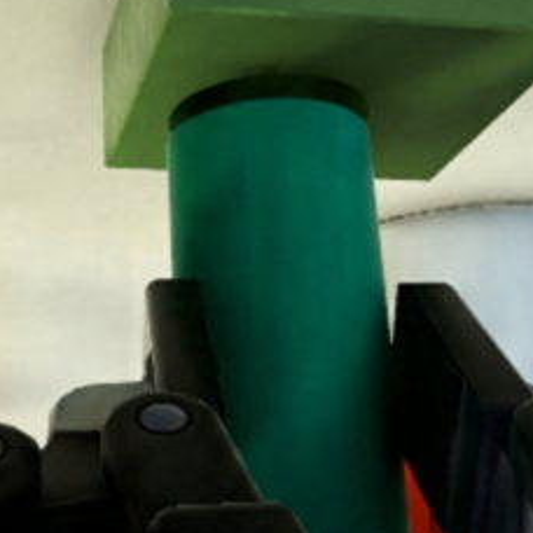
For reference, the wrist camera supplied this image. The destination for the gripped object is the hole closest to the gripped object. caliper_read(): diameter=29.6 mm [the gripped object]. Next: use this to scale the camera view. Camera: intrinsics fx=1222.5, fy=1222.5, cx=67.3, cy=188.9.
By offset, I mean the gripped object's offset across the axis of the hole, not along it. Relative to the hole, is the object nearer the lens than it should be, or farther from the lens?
Nearer

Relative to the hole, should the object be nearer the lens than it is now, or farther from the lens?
Farther

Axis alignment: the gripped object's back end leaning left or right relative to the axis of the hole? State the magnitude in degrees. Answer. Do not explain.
0 degrees
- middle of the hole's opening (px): (267, 118)
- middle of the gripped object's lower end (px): (266, 138)
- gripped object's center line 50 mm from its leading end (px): (291, 481)
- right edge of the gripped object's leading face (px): (368, 130)
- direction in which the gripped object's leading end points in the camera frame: [-0.01, -0.93, 0.36]
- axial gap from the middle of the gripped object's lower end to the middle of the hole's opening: 5.4 mm
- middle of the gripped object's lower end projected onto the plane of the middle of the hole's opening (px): (263, 105)
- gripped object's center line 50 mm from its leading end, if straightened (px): (291, 480)
